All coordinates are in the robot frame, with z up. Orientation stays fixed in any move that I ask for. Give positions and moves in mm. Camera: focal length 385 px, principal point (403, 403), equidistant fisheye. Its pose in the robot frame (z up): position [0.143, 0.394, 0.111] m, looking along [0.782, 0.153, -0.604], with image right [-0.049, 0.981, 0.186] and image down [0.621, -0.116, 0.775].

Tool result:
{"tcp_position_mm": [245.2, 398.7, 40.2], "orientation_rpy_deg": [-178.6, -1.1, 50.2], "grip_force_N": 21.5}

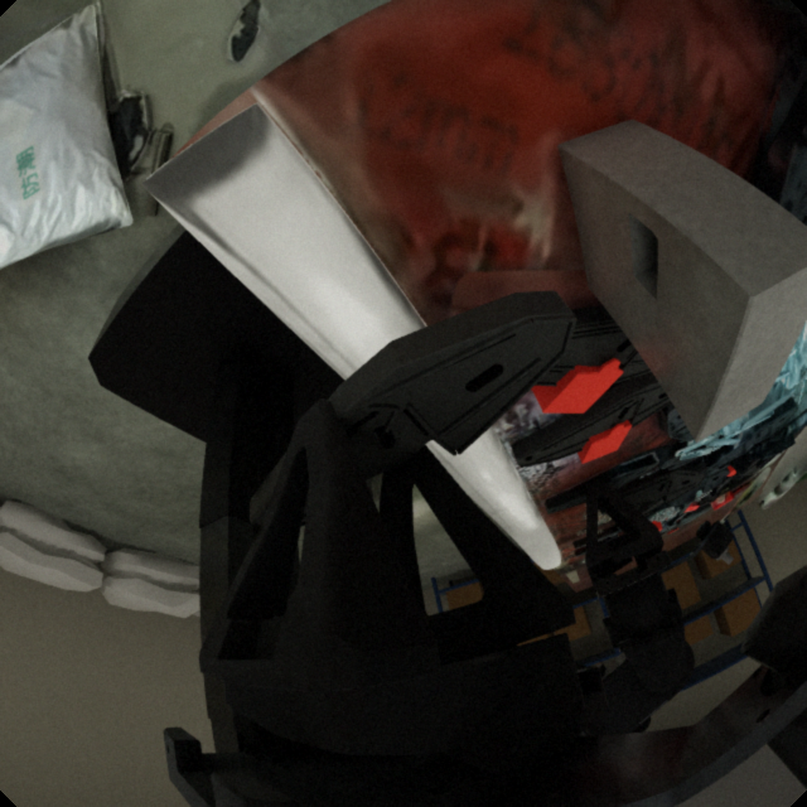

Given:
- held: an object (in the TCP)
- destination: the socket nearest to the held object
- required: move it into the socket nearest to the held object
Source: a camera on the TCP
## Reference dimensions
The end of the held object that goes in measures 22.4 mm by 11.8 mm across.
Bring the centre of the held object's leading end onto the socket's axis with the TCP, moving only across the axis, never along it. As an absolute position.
[243.6, 397.8, 38.1]
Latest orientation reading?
[-178.6, -1.1, 50.2]
